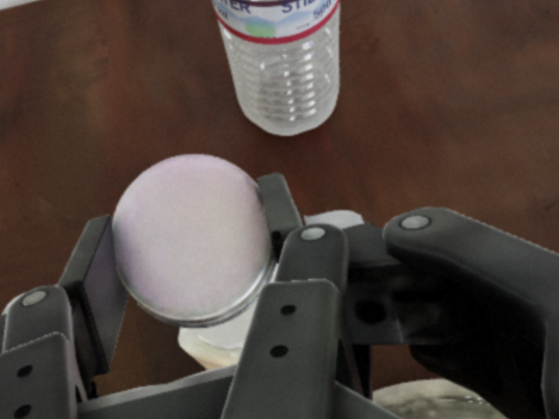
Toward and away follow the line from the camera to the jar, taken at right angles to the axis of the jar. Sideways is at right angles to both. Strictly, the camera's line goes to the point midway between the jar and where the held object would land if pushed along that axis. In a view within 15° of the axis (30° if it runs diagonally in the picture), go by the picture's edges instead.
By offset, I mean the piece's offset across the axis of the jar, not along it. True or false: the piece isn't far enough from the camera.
True
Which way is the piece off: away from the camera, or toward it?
toward
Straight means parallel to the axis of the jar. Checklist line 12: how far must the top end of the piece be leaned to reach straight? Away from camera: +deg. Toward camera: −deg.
7°
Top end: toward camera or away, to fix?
away
